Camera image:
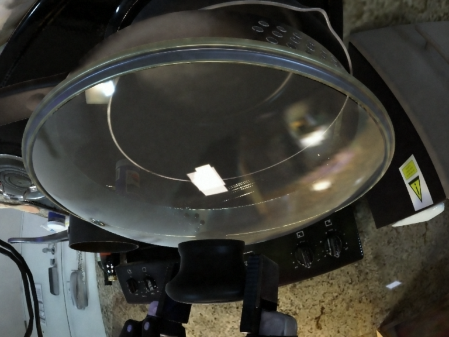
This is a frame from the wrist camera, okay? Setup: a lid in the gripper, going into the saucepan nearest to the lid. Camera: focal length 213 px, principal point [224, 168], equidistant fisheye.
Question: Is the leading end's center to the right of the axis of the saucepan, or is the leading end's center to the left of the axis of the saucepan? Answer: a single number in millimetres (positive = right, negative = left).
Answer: -29.9

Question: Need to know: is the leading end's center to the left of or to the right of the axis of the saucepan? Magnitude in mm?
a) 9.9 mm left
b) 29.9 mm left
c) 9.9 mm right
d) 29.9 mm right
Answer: b

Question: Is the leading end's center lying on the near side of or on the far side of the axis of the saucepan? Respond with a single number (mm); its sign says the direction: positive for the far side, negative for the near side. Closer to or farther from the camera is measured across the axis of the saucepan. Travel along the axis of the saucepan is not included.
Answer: -18.6

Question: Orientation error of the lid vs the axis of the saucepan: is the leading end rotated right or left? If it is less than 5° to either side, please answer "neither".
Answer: Right

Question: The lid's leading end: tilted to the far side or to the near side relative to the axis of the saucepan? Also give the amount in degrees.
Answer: Far side, 1.9°

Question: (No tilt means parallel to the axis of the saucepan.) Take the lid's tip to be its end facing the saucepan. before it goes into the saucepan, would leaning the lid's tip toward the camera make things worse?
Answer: no

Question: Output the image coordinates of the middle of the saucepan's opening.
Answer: [240, 124]

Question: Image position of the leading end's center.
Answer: [208, 164]

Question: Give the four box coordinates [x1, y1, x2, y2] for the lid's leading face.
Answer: [55, 11, 360, 208]

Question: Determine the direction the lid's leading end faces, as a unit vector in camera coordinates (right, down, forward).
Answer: [-0.06, -0.88, 0.47]

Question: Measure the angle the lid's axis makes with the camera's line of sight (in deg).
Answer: 60.9°

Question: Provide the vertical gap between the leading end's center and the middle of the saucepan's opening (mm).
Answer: 38.5 mm

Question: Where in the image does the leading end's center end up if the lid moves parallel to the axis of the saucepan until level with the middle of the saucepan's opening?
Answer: [199, 120]
